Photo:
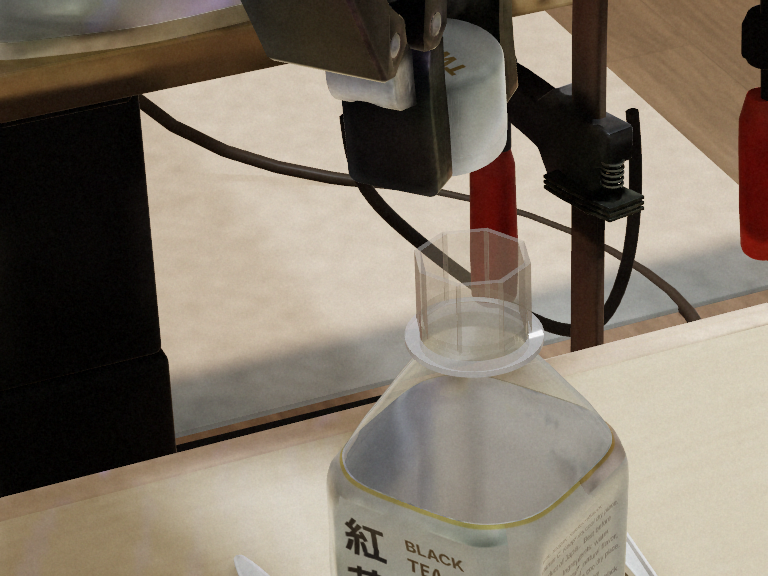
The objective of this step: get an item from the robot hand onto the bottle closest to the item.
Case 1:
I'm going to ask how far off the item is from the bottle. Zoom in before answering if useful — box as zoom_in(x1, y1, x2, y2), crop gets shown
zoom_in(290, 50, 580, 340)
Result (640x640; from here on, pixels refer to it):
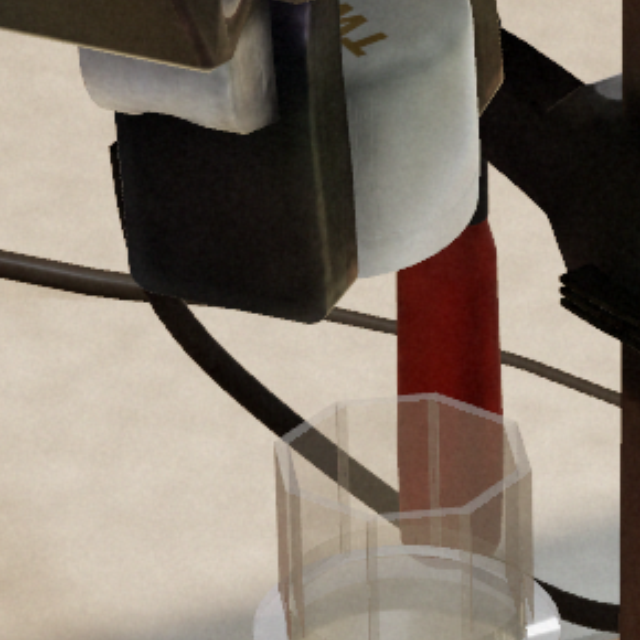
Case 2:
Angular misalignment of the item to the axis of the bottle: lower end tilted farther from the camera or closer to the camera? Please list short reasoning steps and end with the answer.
If it were straight, the item would be seen about 62° from end-on
It's seen about 56° from end-on
Its rear end leans 62 - 56 = 6° closer to the camera, so its lower end points farther from the camera
Answer: farther
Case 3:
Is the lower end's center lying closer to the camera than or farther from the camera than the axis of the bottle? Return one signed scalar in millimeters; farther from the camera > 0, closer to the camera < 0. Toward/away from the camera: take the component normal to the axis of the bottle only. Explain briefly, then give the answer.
Lower end at (321, 188), bottle at (401, 455)
Gap along the axis ≈ 27.8 mm
Pushed straight on, it lands at (328, 431)
Its miss has a component of 25.9 px farther from the camera
Scale that way ≈ 4.93 px/mm
Offset = 25.9 / 4.93 = 5.3 mm
Answer: 5.3
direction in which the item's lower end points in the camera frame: [0.01, 0.79, 0.61]
